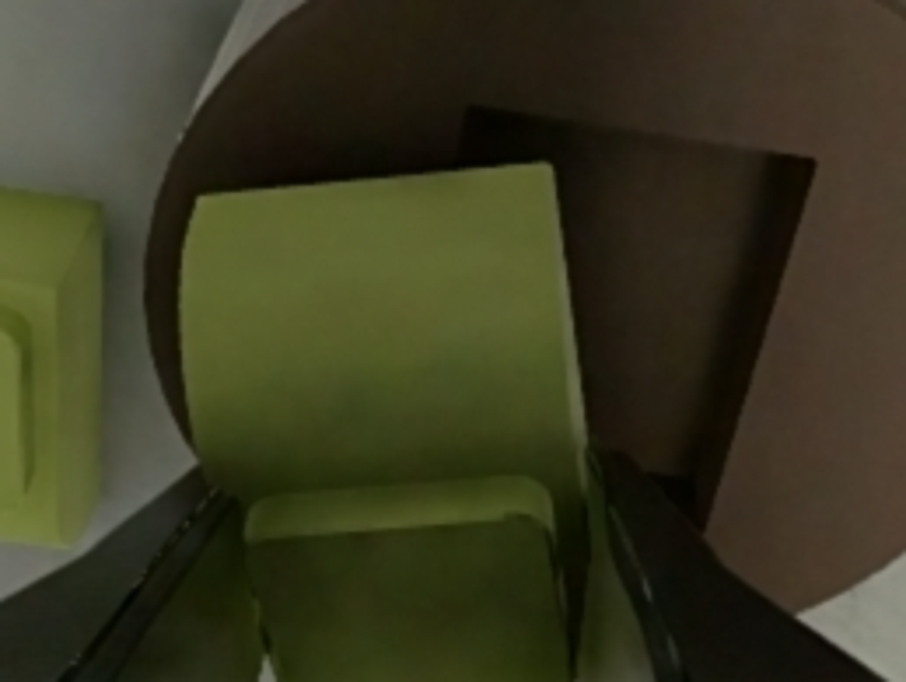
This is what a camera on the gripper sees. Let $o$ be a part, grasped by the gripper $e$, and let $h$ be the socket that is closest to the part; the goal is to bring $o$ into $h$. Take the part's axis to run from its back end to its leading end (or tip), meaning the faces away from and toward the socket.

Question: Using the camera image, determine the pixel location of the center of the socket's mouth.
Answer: [594, 345]
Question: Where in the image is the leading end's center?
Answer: [415, 378]
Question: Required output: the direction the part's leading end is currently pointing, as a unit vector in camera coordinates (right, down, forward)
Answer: [0.00, -0.60, 0.80]
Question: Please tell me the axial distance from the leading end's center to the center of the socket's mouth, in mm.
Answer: 3.7 mm
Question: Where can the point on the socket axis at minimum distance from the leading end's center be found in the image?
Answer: [594, 368]
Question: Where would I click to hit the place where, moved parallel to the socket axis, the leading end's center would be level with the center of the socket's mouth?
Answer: [419, 356]
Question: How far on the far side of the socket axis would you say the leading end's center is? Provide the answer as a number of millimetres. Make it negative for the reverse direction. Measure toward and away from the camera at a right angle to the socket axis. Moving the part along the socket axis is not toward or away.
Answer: 2.5
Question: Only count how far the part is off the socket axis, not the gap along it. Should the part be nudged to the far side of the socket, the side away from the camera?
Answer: No
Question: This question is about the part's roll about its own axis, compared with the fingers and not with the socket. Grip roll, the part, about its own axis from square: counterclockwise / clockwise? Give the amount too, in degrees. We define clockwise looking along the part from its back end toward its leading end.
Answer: Counterclockwise, 8.3°
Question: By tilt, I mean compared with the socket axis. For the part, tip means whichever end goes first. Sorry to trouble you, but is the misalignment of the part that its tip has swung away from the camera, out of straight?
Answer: No
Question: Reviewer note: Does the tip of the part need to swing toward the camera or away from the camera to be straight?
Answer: The tip needs to swing 4.4° away from the camera.
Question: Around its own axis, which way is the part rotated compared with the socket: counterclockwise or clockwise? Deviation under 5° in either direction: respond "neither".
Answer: Counterclockwise
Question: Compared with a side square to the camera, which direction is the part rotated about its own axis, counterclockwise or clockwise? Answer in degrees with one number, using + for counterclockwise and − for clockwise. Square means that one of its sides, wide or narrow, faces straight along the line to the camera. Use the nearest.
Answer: 13.0
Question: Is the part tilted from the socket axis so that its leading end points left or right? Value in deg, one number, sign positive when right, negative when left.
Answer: -1.5
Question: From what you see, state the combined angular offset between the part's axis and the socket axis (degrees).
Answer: 4.6°
